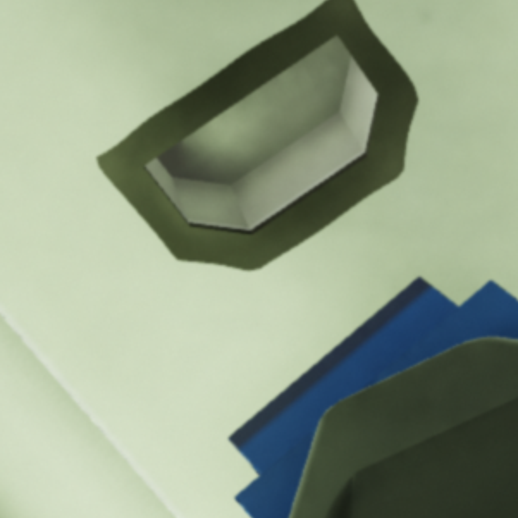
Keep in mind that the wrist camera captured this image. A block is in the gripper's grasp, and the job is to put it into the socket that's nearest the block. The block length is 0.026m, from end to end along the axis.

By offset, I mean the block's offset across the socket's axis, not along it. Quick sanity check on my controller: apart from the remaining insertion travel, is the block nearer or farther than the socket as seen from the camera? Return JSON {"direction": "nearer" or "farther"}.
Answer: {"direction": "farther"}
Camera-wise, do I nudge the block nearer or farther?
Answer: nearer
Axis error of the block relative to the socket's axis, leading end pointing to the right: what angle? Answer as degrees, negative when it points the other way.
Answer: -10.6
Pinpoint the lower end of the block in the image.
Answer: (357, 396)
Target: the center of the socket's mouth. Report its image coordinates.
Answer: (275, 148)
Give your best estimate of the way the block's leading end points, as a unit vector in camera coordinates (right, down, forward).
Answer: [-0.46, -0.34, 0.82]
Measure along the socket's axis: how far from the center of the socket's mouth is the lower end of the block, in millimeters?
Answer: 32 mm
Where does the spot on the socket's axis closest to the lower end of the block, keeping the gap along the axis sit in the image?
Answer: (355, 306)
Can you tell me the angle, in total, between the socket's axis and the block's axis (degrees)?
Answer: 10.6 degrees
